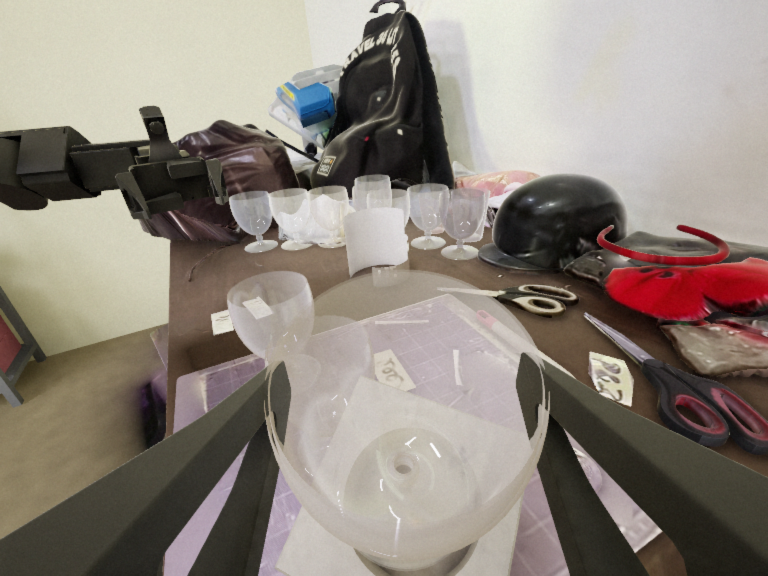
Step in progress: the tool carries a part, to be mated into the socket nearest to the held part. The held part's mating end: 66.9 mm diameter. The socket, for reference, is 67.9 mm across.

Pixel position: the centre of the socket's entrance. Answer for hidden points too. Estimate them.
x=411, y=500
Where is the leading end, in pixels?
x=403, y=482
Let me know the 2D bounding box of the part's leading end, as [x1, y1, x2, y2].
[333, 413, 474, 571]
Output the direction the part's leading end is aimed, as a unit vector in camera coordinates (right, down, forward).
[0.04, 0.68, 0.73]
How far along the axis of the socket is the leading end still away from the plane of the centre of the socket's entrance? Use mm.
Can't tell exactly from nearly end-on: about 0 to 15 mm. A look from the side would settle it.
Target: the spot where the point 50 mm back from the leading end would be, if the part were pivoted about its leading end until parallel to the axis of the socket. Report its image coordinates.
x=393, y=466
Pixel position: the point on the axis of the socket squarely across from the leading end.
x=409, y=498
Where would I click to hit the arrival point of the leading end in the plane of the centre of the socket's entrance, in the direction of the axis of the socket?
x=405, y=484
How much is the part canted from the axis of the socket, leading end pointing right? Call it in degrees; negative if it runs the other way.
-4.7
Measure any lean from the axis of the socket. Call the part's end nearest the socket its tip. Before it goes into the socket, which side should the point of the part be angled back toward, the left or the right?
It should be angled back toward the right.
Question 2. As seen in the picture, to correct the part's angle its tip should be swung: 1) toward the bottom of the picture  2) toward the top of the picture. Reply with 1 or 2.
2
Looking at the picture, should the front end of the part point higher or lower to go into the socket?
higher
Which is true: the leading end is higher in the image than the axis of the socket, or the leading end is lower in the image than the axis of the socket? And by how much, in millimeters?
Higher, 7 mm
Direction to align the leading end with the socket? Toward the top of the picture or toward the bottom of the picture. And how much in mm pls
Down, 7 mm
